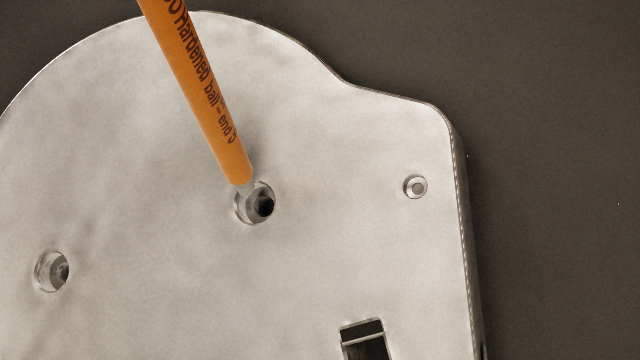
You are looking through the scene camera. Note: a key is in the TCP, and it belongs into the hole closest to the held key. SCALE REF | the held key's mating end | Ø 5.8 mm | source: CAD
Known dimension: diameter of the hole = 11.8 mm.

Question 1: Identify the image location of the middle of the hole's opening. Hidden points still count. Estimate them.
[254, 203]
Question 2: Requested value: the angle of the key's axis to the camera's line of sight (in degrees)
26°
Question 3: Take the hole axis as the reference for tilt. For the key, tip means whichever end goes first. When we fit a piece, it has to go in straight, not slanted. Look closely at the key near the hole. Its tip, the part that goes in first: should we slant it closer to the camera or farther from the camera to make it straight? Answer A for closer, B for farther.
A
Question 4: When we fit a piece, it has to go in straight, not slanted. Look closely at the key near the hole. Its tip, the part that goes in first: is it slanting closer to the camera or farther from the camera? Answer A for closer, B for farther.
B
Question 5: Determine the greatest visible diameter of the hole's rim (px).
41 px
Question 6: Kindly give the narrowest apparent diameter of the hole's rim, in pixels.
38 px
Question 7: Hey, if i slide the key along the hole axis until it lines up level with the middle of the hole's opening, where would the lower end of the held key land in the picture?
[251, 191]
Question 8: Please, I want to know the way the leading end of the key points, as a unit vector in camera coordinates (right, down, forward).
[0.09, 0.41, 0.91]
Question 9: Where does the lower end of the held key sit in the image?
[246, 189]
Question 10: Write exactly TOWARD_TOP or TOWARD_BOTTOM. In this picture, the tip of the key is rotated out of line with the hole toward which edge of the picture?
TOWARD_BOTTOM
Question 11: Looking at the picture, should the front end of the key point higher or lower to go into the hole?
higher
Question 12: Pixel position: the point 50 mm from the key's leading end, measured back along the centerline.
[206, 101]
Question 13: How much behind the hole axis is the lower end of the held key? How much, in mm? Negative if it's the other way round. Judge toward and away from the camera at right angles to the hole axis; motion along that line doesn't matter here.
2.3
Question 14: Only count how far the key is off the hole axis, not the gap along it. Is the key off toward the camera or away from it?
away
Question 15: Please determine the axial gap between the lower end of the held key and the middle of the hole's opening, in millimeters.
3.3 mm
